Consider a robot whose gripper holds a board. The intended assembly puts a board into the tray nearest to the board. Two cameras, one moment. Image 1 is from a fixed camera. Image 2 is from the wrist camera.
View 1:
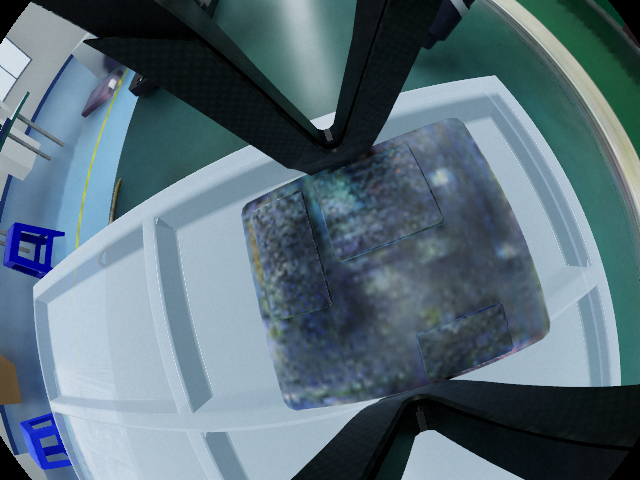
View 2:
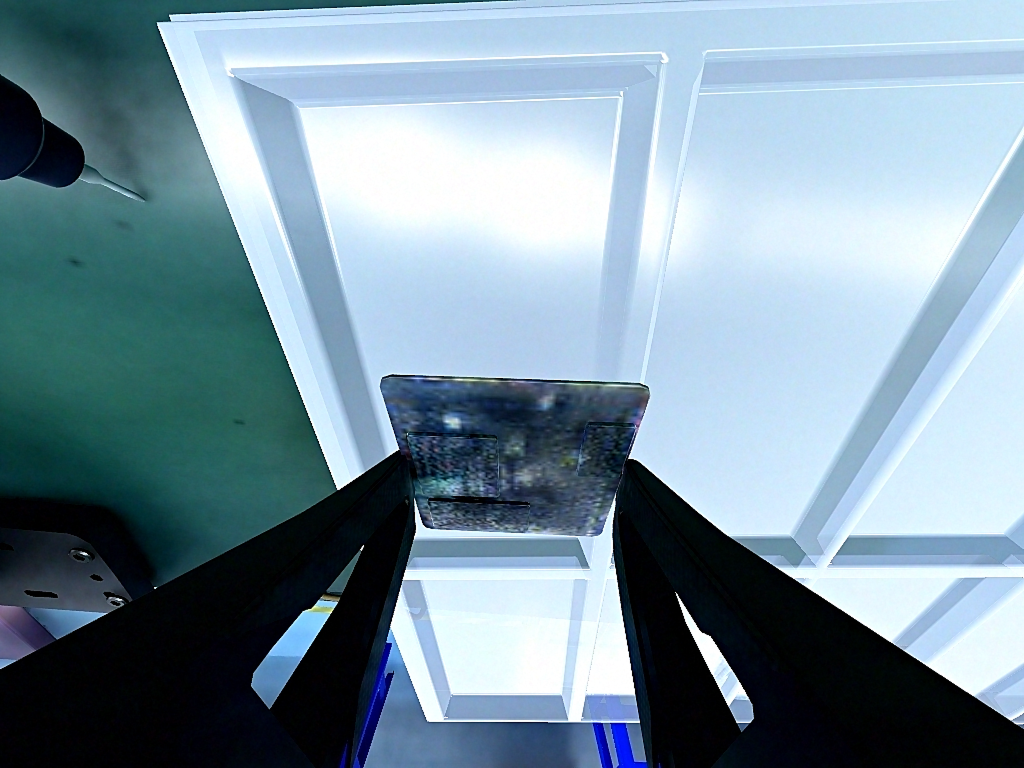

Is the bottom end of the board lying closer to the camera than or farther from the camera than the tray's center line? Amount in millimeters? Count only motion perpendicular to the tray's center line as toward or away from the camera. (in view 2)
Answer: 0.6 mm farther

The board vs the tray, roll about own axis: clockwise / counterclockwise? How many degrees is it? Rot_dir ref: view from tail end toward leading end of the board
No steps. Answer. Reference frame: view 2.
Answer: 2° clockwise

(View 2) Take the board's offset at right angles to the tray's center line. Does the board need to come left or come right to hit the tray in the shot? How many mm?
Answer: Left, 11.7 mm

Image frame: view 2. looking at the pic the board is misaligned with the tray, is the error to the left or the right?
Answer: to the right

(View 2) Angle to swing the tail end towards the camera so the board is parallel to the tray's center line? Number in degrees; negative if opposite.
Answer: +10
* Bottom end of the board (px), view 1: (383, 264)
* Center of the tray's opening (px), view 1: (371, 240)
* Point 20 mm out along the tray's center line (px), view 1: (373, 220)
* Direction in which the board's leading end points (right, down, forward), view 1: [0.35, 0.21, 0.91]
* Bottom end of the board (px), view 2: (512, 470)
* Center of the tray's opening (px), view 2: (477, 413)
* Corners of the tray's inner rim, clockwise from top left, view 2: (231, 74), (665, 58), (591, 570), (393, 571)
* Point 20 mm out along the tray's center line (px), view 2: (470, 455)
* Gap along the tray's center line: 24.0 mm
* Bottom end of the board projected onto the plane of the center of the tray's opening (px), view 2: (513, 417)
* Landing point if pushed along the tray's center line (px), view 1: (378, 275)
